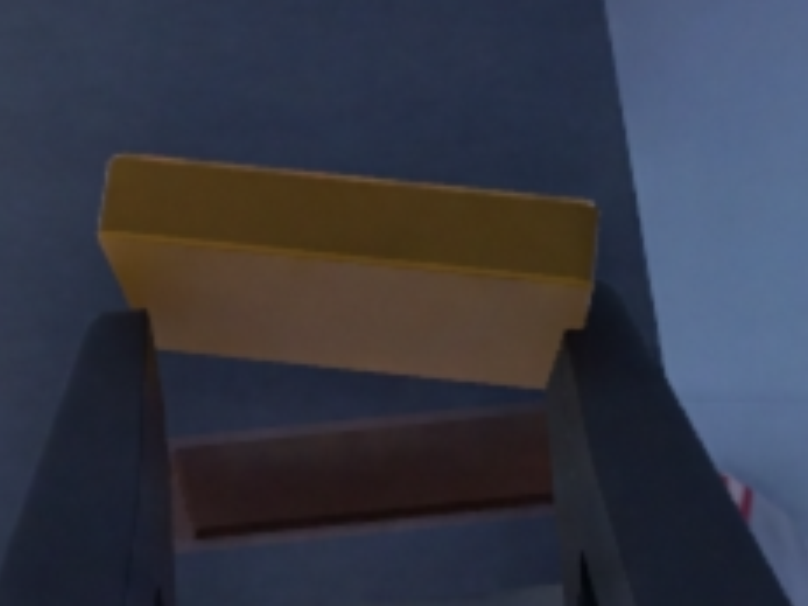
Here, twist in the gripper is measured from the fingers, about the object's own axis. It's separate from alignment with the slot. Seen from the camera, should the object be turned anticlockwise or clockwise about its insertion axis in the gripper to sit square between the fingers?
Anticlockwise
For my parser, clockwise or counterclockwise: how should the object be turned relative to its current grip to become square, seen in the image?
counterclockwise
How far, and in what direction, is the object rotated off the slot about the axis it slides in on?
12 degrees clockwise
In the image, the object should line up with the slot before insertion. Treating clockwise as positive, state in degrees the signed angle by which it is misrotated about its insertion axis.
+12°
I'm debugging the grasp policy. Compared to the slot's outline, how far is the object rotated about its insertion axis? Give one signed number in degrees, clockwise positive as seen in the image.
12°
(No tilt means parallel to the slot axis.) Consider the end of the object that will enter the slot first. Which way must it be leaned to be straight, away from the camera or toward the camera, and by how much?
Toward the camera, 12°
